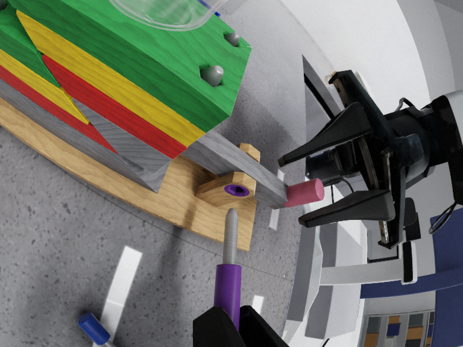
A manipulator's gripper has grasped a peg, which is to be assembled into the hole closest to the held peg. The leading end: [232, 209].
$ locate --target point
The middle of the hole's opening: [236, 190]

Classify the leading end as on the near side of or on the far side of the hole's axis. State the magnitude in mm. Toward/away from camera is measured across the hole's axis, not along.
far side, 0.3 mm
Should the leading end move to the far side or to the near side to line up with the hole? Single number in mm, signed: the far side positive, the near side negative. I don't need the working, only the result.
-0.3
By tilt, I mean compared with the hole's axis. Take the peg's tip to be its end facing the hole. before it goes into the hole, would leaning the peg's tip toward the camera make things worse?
no
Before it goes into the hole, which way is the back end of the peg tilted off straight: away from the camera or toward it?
The back end is tilted 4° toward the camera.
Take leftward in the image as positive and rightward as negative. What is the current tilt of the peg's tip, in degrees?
8°
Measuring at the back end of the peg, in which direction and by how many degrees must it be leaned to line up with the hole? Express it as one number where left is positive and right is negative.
+8°
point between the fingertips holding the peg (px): [222, 312]
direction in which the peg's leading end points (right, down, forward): [0.05, -0.82, 0.57]
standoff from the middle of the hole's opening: 13.4 mm
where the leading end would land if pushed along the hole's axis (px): [236, 190]
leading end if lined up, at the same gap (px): [233, 209]
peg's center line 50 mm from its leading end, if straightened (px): [215, 287]
